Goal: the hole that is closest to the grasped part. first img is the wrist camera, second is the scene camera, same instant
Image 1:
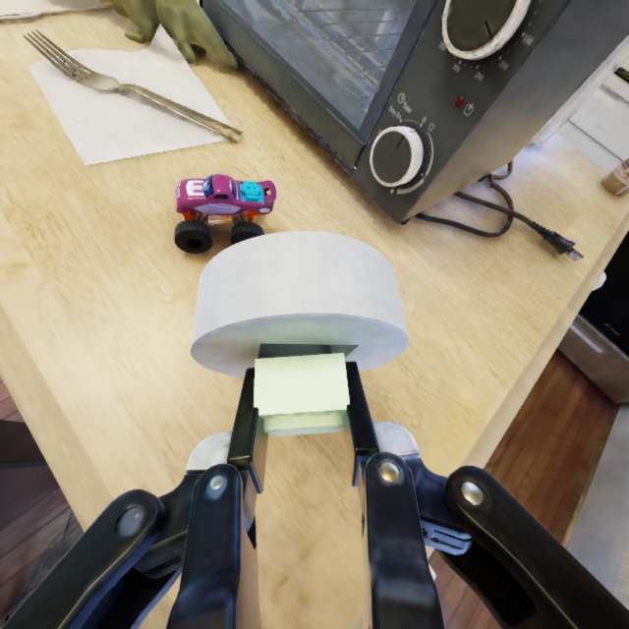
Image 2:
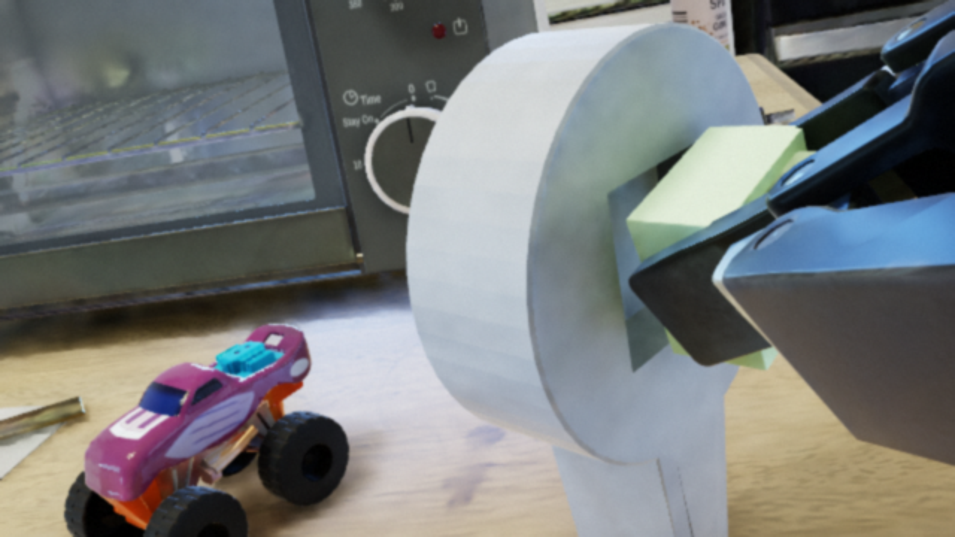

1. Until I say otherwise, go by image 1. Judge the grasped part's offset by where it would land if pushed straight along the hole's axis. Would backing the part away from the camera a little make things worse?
No
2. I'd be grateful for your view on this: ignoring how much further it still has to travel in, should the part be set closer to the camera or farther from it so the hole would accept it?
farther
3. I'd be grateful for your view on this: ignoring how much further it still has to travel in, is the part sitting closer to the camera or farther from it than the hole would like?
closer
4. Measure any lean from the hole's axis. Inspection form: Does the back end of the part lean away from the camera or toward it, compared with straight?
The back end leans 2.0° toward the camera.
